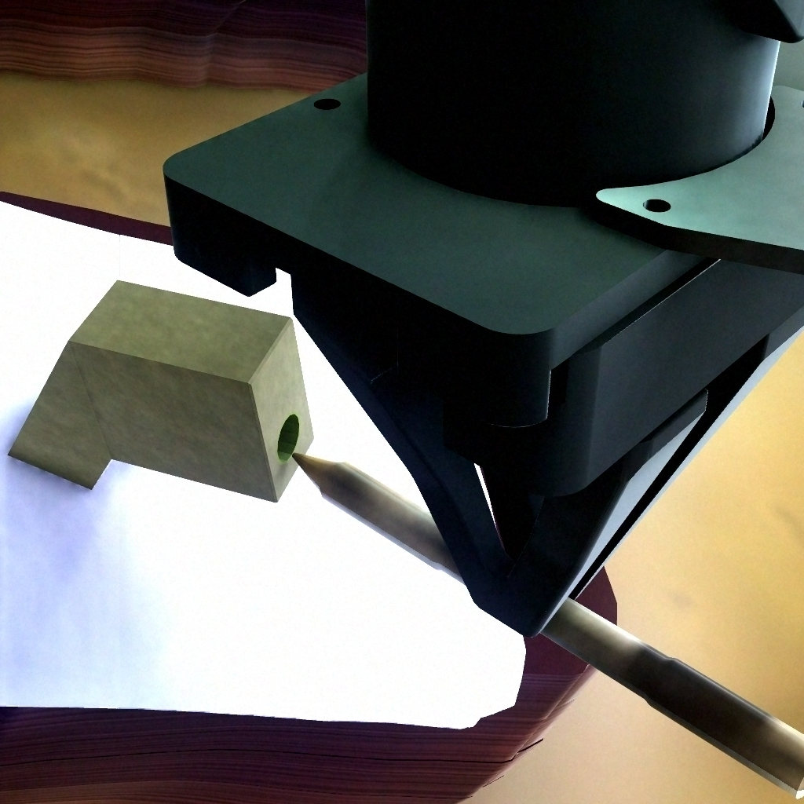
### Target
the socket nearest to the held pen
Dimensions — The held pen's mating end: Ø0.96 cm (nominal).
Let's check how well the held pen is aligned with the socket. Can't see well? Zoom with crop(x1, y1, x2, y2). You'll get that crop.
crop(240, 380, 400, 540)
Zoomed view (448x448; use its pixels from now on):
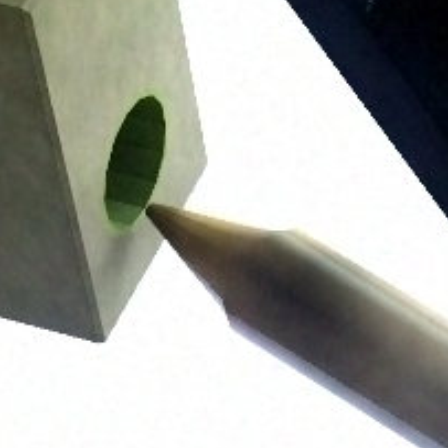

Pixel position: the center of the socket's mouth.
(135, 162)

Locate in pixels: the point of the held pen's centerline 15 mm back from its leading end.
(286, 292)

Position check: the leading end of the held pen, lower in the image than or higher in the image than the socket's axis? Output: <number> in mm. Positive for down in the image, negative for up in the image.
3.3

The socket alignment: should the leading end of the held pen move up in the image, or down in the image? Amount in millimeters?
3.3 mm up

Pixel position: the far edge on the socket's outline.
(160, 169)

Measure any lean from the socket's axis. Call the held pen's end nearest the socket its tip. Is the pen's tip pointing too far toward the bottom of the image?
No

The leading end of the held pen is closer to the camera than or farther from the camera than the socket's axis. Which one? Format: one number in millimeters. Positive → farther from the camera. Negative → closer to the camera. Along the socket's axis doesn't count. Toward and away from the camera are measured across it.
2.6

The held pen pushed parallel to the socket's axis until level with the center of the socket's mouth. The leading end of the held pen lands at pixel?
(137, 206)

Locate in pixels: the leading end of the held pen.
(150, 209)

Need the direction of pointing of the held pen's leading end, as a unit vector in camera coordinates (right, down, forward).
[-0.74, -0.41, 0.53]

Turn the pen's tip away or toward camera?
toward

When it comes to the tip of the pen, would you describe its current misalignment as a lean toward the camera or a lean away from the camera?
Away

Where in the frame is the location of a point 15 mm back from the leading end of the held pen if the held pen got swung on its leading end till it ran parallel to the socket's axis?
(324, 253)

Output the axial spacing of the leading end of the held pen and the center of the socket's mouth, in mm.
1.2
